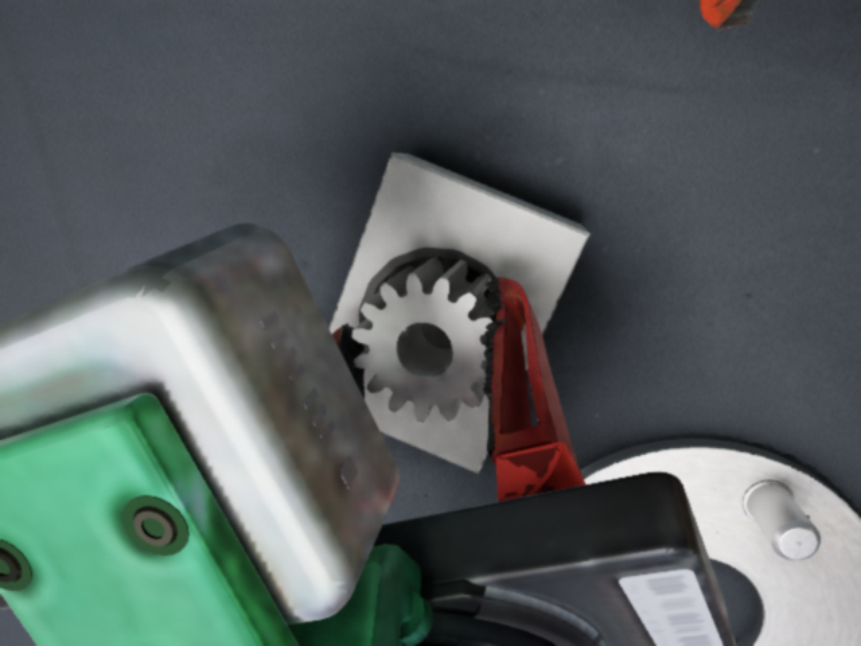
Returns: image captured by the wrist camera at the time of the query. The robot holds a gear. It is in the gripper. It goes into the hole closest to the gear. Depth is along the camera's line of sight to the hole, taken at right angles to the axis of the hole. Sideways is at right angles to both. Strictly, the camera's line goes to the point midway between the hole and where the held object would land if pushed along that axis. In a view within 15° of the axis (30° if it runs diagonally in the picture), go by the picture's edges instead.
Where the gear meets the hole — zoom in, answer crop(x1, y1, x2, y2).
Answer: crop(290, 190, 570, 470)
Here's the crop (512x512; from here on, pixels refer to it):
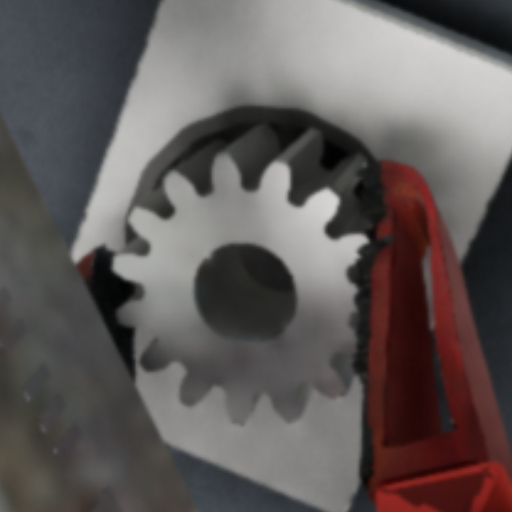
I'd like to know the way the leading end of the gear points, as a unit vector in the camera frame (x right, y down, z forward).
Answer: [0.24, -0.27, 0.93]
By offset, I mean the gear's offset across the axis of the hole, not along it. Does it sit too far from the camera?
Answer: No.
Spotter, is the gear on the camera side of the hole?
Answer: Yes
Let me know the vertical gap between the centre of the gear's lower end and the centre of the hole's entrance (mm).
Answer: 4.7
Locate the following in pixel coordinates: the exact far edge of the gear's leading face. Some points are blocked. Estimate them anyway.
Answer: (231, 350)
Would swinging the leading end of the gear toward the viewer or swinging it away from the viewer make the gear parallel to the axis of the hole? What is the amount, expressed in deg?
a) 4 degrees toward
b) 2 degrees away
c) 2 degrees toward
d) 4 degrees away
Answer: d
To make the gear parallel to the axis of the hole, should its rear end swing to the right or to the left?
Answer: Right
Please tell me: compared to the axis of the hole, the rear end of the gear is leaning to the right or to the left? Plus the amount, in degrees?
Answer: 5 degrees left
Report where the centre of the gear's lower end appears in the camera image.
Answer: (282, 248)
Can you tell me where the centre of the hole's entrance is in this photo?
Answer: (264, 248)
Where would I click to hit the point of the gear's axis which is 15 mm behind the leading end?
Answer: (261, 274)
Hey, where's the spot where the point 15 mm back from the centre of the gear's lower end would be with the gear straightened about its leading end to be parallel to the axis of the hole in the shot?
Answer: (271, 272)
